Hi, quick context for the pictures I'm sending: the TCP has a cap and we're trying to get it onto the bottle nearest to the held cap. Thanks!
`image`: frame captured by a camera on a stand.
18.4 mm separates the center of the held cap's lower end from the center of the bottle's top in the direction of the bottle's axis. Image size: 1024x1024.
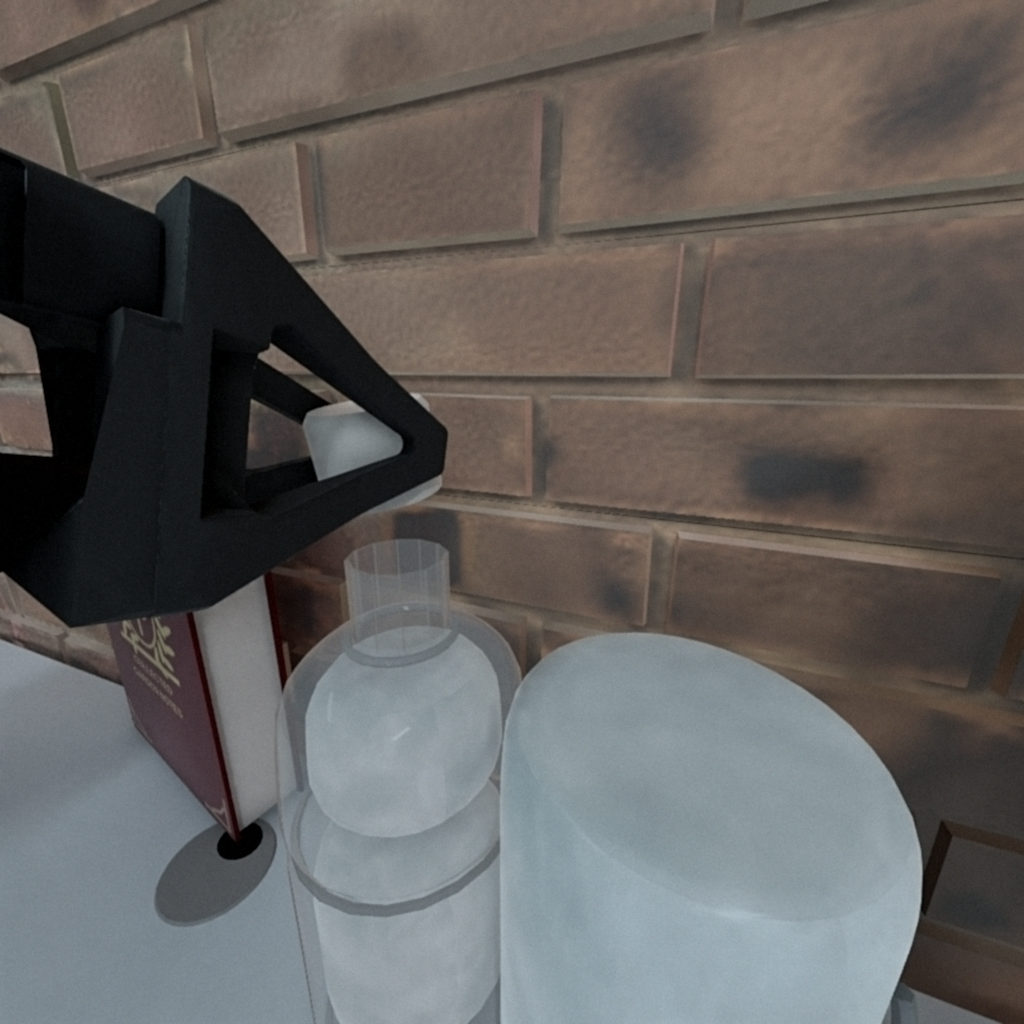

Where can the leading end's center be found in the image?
(385, 492)

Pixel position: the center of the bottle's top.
(397, 555)

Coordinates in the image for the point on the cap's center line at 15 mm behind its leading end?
(375, 448)

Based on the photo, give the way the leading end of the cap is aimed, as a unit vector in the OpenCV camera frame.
[0.12, 0.91, 0.39]

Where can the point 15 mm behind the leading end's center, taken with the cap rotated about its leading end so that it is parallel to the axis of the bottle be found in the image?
(382, 447)

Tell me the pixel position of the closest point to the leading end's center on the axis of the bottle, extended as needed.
(393, 500)

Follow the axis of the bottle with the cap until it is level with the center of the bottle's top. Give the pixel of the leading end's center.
(389, 544)

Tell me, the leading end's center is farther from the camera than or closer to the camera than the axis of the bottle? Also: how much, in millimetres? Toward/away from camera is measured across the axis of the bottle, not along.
11.4 mm farther

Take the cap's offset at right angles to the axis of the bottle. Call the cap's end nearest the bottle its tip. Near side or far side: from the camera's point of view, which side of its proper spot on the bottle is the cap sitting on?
Far side

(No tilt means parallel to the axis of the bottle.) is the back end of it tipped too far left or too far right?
left

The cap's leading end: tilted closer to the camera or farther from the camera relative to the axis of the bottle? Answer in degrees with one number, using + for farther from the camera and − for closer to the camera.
+5

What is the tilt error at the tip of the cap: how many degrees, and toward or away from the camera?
5° away from the camera
